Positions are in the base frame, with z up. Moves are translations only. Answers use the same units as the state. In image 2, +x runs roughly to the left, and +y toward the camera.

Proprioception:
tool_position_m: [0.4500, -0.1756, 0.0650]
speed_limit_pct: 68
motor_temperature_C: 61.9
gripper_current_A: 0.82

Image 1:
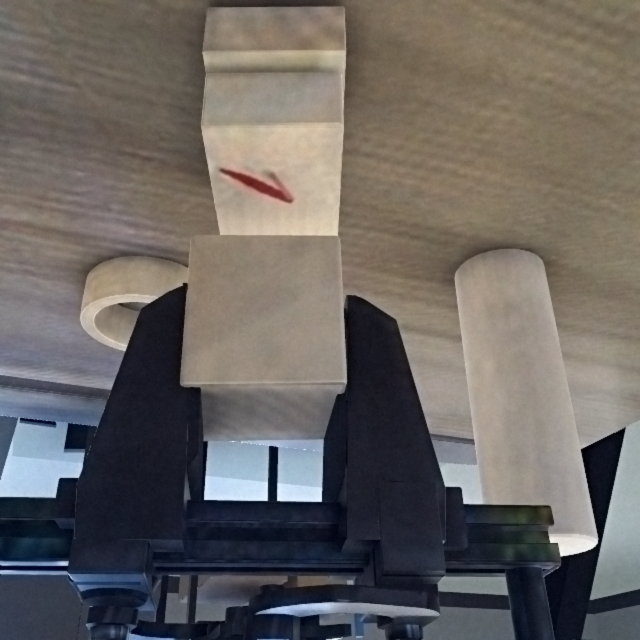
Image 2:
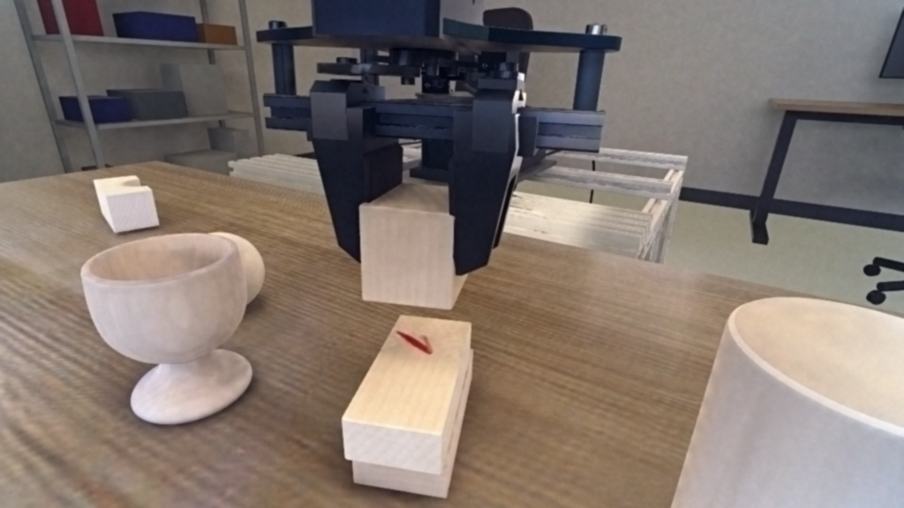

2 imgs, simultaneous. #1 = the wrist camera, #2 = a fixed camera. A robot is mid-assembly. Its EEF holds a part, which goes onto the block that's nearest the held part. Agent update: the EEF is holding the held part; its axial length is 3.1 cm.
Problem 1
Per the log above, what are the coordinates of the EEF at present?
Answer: [0.4500, -0.1756, 0.0650]
